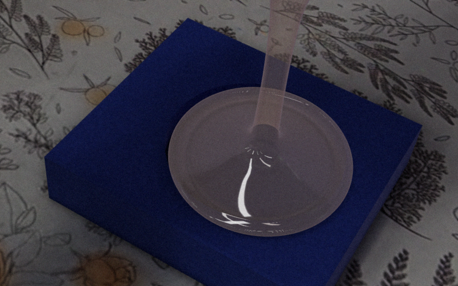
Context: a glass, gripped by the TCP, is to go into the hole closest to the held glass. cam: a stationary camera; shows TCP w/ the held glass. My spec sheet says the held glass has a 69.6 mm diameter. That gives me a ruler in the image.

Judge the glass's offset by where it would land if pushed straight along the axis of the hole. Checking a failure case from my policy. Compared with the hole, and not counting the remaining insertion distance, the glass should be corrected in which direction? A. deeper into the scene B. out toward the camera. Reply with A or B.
A
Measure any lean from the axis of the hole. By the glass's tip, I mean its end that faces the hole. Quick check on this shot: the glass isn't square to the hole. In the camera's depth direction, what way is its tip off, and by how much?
Away from the camera, 4°
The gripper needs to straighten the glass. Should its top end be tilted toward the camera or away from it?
away
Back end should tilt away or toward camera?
away
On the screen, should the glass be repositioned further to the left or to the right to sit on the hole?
It should be repositioned further to the left.
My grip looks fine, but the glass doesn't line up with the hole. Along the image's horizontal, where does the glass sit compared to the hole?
To the right of it.
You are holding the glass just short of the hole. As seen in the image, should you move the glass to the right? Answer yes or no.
No
